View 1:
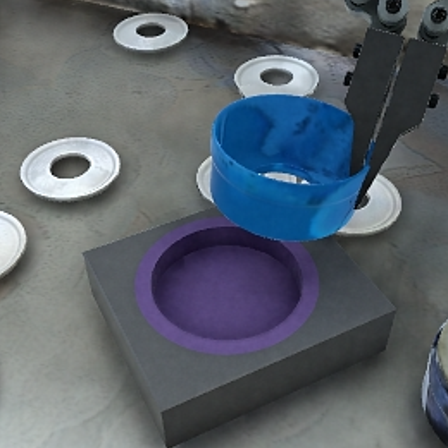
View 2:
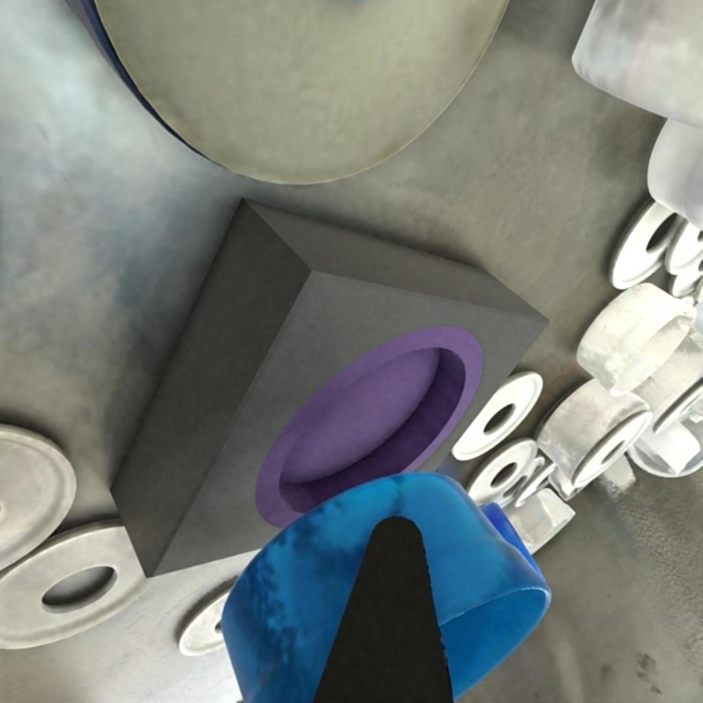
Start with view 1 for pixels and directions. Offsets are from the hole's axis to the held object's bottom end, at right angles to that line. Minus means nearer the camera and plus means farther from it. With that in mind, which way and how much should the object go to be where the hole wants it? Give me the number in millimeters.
-20.4 mm
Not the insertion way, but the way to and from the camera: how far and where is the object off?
20.4 mm too far from the camera
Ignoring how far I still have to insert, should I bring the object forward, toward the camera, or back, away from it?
I should bring it forward.
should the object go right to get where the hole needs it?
no
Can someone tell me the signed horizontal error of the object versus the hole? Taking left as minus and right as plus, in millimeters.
+21.0 mm
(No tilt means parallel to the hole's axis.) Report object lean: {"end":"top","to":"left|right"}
{"end":"top","to":"right"}
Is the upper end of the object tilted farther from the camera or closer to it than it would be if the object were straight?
farther
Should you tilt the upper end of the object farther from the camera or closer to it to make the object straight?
closer
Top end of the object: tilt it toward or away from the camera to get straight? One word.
toward
